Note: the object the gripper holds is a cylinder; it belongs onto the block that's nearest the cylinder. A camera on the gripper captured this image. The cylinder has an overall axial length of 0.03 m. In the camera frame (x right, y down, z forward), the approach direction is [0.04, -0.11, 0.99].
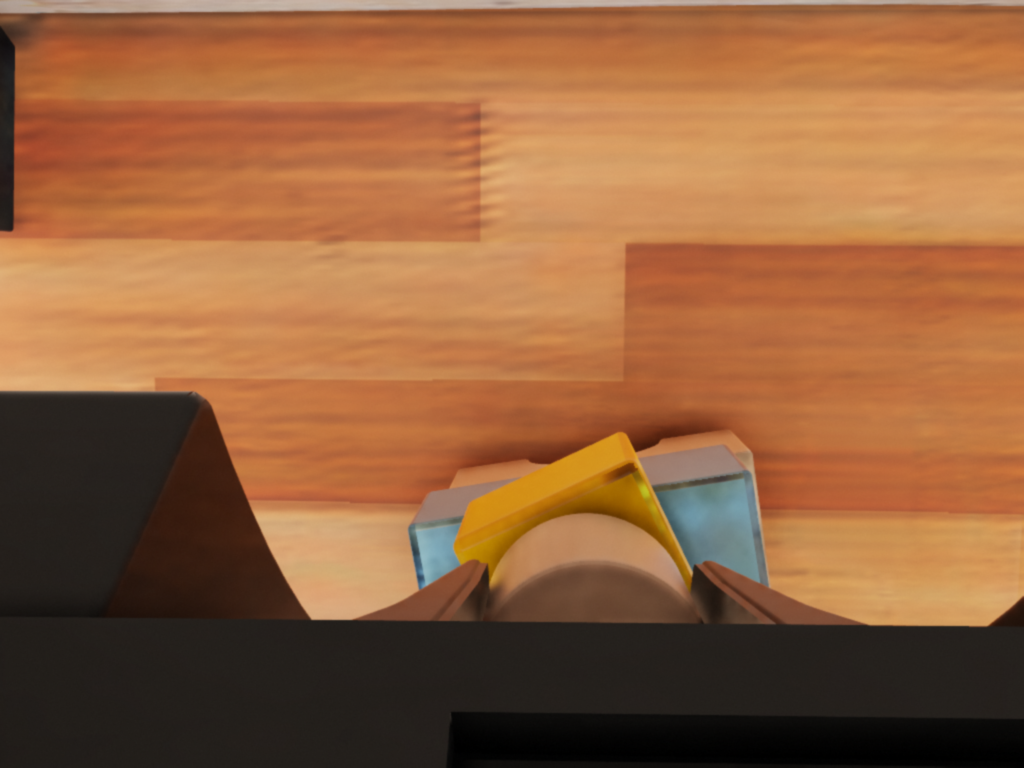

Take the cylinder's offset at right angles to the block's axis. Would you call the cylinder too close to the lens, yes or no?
No

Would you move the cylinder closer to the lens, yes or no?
Yes

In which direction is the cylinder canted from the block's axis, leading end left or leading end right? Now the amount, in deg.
0 degrees

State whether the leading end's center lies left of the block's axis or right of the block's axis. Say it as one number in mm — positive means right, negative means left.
0.0
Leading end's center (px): (586, 611)
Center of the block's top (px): (584, 591)
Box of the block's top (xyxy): [448, 458, 721, 720]
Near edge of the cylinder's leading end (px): (579, 512)
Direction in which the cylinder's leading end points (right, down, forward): [0.04, -0.07, 1.00]
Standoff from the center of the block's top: 2.1 mm
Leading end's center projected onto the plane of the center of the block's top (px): (586, 607)
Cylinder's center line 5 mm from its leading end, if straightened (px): (587, 622)
